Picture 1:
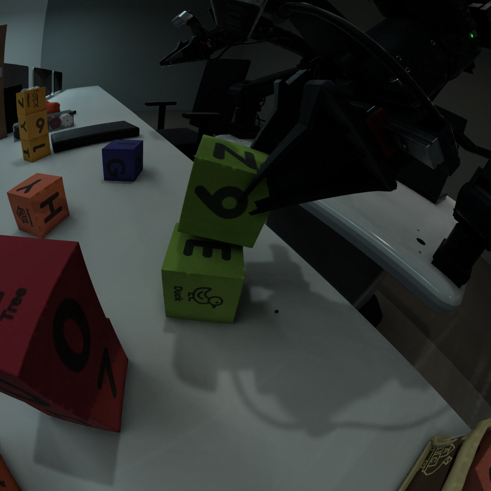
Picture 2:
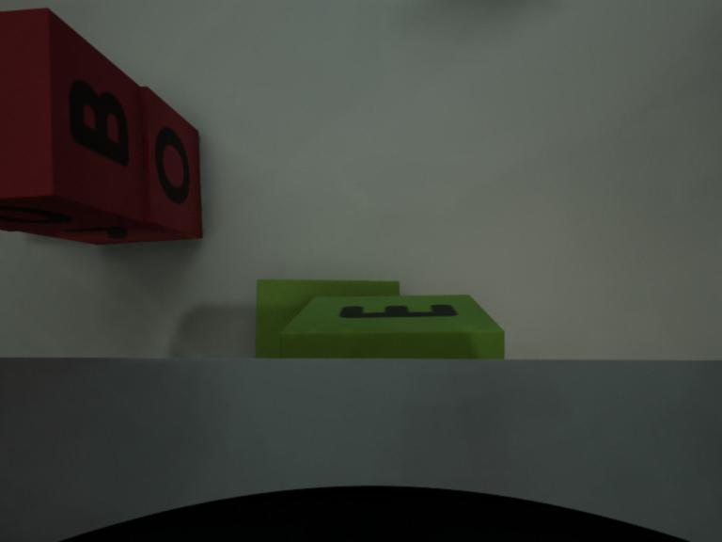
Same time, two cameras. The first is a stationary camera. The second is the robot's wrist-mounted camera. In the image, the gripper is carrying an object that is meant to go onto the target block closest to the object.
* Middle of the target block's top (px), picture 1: (206, 247)
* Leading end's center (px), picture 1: (216, 218)
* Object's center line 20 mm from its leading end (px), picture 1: (224, 194)
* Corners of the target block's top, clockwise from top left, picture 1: (175, 221), (242, 230), (244, 279), (160, 269)
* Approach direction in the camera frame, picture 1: [-0.18, 0.77, 0.61]
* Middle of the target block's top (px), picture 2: (326, 351)
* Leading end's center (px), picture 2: (392, 371)
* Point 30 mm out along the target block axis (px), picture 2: (314, 364)
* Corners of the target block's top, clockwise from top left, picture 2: (257, 277), (400, 280), (397, 428), (252, 422)
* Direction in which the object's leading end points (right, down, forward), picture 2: [0.06, -0.11, 0.99]
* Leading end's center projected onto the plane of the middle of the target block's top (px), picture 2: (392, 367)
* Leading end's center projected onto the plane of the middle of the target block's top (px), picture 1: (215, 228)
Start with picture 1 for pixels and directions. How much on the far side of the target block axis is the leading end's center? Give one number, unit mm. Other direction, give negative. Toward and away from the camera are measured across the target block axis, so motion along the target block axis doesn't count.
22
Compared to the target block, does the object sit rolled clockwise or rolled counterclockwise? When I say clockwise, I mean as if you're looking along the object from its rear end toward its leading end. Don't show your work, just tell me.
Counterclockwise
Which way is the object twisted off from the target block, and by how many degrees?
Counterclockwise, 2°
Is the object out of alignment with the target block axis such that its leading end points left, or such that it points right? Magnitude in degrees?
9° left
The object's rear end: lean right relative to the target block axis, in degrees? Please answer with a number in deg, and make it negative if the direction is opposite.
9
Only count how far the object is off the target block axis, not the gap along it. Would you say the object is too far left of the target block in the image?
No
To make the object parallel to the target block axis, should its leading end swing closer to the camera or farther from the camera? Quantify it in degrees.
1° closer
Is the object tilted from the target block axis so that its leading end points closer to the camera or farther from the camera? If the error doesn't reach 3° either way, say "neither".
neither
